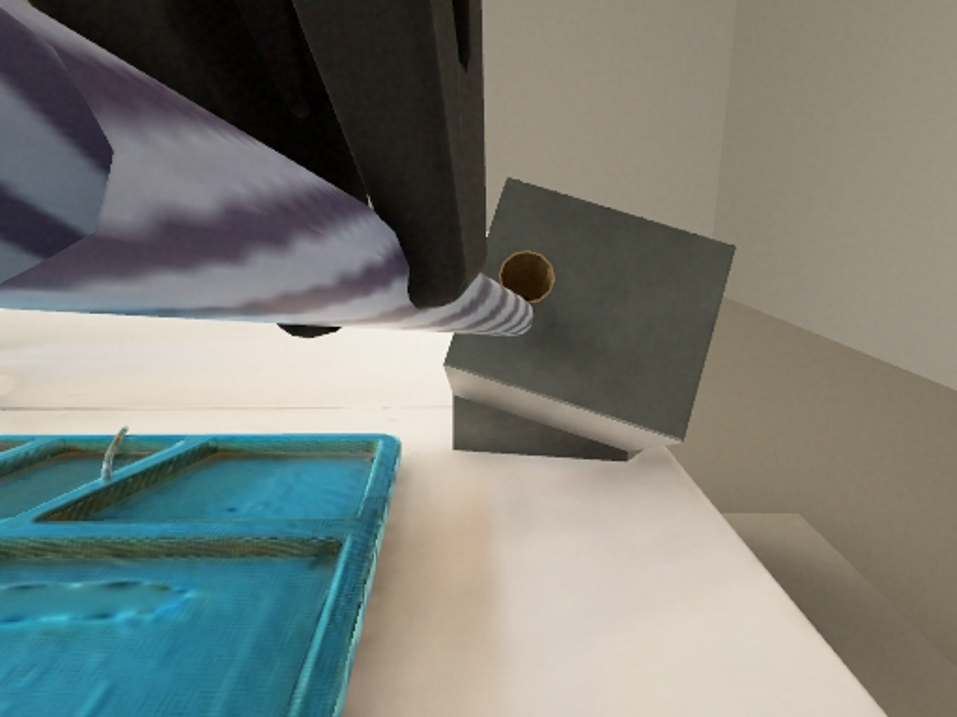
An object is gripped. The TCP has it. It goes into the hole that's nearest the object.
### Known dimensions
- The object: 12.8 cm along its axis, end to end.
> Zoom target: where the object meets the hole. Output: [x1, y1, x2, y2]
[390, 220, 590, 420]
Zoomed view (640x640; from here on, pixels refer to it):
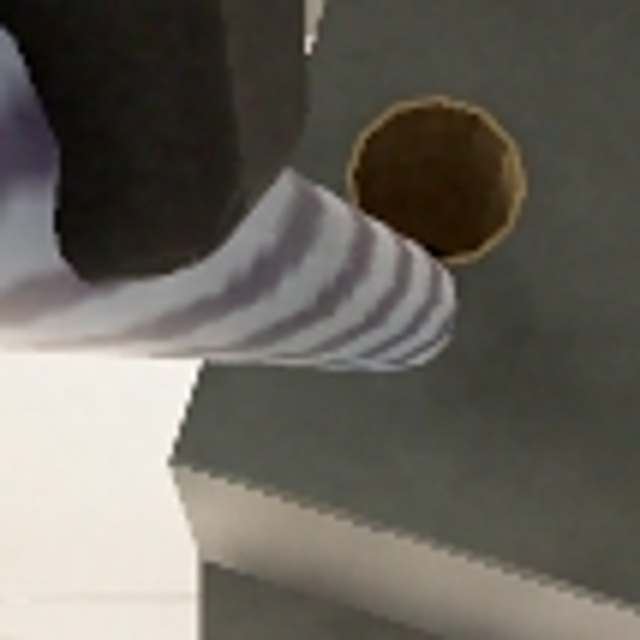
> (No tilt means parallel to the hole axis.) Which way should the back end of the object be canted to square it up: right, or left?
It should be canted right.
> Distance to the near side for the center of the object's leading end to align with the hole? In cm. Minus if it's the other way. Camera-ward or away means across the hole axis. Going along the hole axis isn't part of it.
-0.89
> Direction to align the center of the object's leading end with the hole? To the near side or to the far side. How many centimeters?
Far side, 0.89 cm
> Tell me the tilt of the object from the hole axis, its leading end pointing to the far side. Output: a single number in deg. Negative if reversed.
+14
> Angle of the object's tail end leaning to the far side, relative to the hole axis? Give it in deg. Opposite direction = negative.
-14
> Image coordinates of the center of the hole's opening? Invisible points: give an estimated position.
[435, 181]
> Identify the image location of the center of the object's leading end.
[394, 306]
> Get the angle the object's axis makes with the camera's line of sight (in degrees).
7°
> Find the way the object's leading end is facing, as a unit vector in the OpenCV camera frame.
[0.18, -0.03, 0.98]
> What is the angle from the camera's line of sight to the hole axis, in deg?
18°
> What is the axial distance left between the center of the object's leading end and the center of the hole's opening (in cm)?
0.28 cm
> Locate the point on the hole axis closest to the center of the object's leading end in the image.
[439, 167]
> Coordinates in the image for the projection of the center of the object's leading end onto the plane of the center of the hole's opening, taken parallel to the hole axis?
[392, 318]
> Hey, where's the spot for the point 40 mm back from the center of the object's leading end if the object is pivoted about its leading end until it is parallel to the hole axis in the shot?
[446, 58]
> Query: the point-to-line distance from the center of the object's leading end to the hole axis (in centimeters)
0.89 cm
